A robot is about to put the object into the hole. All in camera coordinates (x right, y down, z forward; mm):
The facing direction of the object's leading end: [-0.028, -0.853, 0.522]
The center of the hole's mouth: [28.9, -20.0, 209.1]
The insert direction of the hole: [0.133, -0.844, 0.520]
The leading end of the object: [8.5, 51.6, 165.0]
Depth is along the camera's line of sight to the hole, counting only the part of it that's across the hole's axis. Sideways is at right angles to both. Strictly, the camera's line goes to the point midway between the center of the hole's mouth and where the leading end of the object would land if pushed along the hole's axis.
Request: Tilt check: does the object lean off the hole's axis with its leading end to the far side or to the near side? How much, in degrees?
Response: near side, 1°
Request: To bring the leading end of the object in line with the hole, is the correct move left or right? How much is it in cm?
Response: right, 0.9 cm
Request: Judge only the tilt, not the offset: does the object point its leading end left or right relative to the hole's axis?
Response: left
